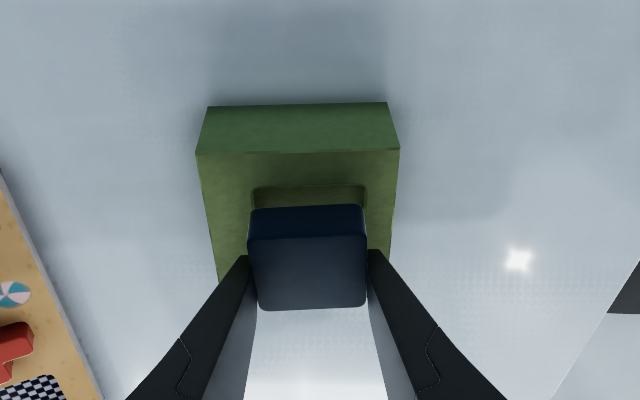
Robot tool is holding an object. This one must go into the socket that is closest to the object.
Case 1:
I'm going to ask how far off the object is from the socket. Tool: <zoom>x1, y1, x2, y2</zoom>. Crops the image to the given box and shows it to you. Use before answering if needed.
<zoom>180, 80, 420, 320</zoom>
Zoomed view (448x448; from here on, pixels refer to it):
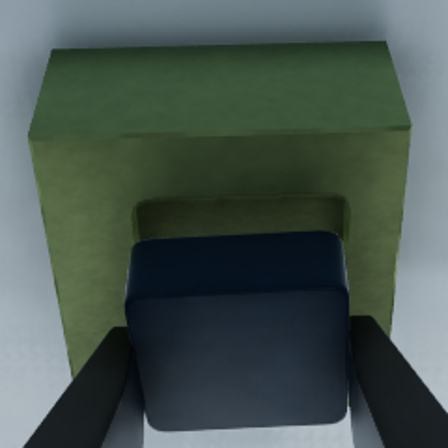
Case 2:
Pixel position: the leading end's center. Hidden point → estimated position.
[241, 307]
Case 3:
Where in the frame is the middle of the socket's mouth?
[242, 280]
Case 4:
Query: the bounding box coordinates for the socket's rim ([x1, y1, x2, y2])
[128, 192, 351, 357]
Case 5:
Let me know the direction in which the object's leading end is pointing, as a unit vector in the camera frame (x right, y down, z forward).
[-0.02, -0.66, 0.75]
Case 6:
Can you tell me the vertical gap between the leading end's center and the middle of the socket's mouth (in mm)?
6.1 mm
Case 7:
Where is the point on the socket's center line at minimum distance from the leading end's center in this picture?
[243, 305]
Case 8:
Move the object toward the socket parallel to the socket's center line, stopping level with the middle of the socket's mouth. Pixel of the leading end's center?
[240, 282]
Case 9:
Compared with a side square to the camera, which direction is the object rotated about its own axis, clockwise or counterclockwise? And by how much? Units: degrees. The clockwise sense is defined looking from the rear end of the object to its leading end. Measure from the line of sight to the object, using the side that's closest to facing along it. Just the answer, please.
counterclockwise, 3°
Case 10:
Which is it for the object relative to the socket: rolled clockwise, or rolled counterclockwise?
counterclockwise
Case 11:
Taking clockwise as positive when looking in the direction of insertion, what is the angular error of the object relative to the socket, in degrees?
-2°
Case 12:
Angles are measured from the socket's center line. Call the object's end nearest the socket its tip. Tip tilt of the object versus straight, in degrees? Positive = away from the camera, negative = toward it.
-4°
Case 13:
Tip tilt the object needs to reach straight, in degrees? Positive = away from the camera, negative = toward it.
+4°
